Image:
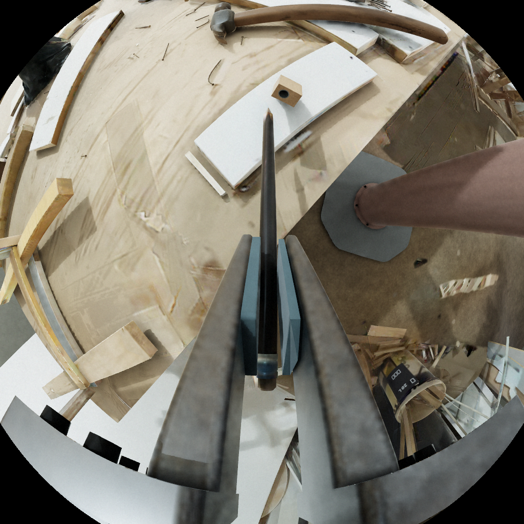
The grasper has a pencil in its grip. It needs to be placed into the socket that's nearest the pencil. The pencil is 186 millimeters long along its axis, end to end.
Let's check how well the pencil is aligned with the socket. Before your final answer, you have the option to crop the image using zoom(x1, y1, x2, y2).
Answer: zoom(220, 80, 320, 180)
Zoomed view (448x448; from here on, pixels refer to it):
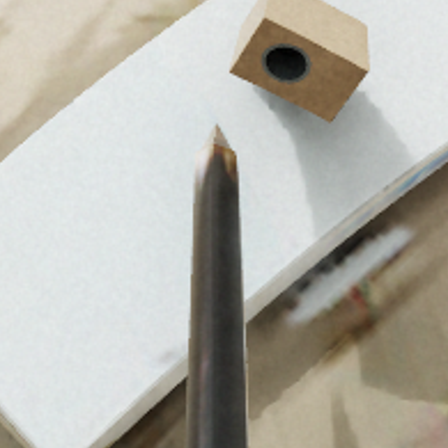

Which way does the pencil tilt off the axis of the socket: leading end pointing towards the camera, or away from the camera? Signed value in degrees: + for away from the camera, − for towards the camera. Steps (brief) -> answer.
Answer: Leading end at (216,125)
50 mm back along its center line: (216,266)
If it were straight, that would be at (181,266)
The difference has a component of 4.5 px towards the camera
At about 5.43 px/mm, that's 4.5 / 5.43 = 0.8 mm
Its tail end leans asin(0.8 / 50) = 1° that way, so its leading end points away from the camera
So: 1

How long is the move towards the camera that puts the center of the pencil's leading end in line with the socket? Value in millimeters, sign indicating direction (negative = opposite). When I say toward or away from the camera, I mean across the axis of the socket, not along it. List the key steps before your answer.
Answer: Leading end at (216,125), socket at (285,63)
Gap along the axis ≈ 1.1 mm
Pushed straight in, it lands at (217,123)
Its miss has a component of 71.3 px away from the camera
Scale that way ≈ 4.69 px/mm
Offset = 71.3 / 4.69 = 15.2 mm
So: 15.2

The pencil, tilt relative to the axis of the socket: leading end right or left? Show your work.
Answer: Leading end at (216,125)
50 mm back along its center line: (216,266)
If it were straight, that would be at (181,266)
The difference has a component of 35.3 px right
At about 6.99 px/mm, that's 35.3 / 6.99 = 5.1 mm
Its tail end leans asin(5.1 / 50) = 6° that way, so its leading end points left
So: left
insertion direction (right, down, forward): [0.12, -0.91, 0.39]
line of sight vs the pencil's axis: 25 deg
